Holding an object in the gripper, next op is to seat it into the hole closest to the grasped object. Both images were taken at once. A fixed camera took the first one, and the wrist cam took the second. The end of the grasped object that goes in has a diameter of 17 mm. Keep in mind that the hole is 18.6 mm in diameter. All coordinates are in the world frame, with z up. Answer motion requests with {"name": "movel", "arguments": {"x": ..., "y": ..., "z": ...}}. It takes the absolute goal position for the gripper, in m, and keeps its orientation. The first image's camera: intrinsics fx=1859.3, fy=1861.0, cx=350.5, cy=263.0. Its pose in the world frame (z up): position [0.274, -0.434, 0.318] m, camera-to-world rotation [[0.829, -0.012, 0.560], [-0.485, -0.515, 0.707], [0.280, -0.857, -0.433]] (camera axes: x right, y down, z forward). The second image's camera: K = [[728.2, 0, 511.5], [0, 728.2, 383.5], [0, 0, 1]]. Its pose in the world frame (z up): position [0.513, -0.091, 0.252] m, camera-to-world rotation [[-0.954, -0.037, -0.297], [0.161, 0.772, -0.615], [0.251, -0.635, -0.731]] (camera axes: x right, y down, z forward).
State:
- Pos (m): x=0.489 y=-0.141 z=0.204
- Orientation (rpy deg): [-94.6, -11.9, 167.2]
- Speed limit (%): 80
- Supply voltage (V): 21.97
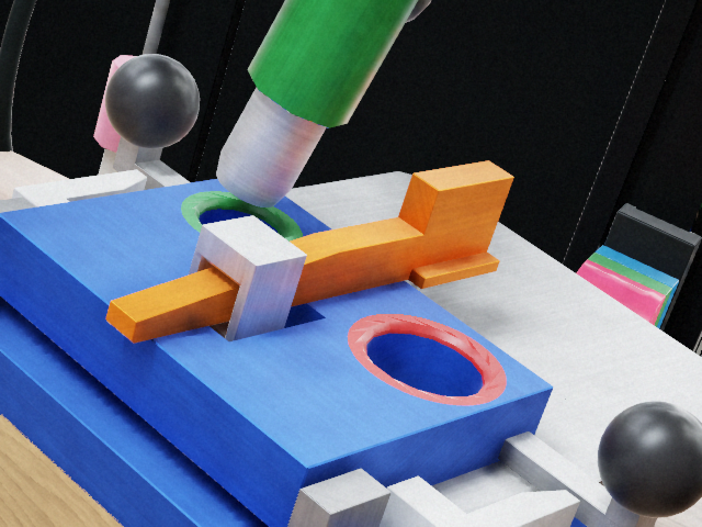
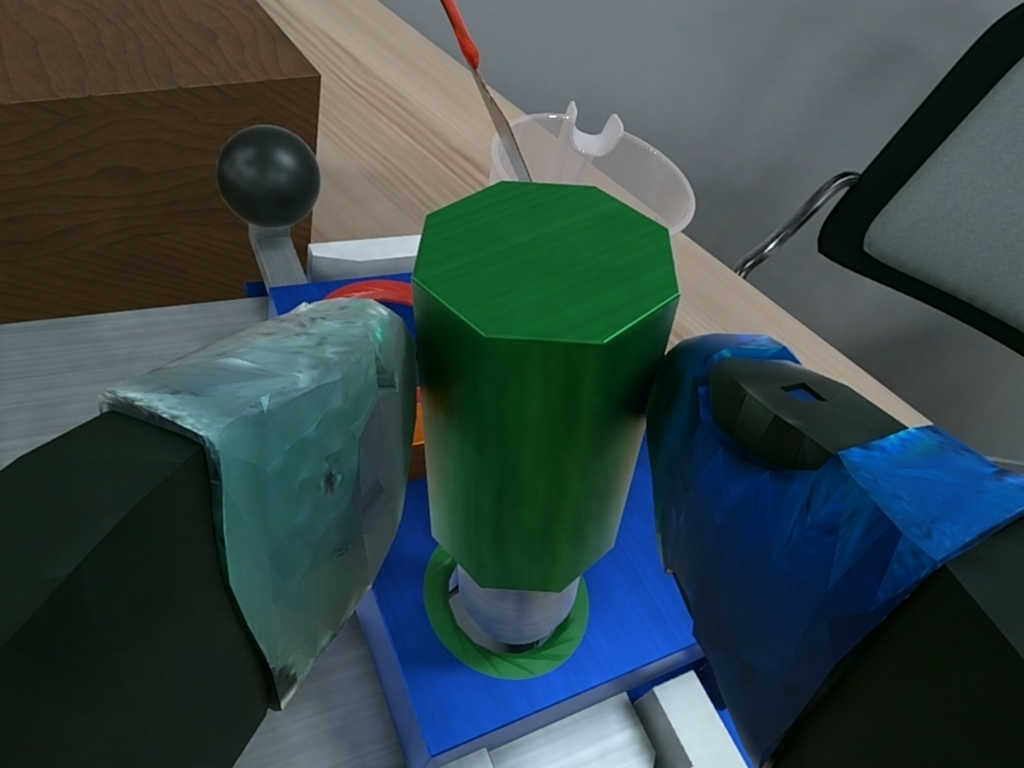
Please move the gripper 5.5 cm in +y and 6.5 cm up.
{"name": "movel", "arguments": {"x": 0.489, "y": -0.086, "z": 0.269}}
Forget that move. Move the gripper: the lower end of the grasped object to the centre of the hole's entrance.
{"name": "movel", "arguments": {"x": 0.488, "y": -0.145, "z": 0.198}}
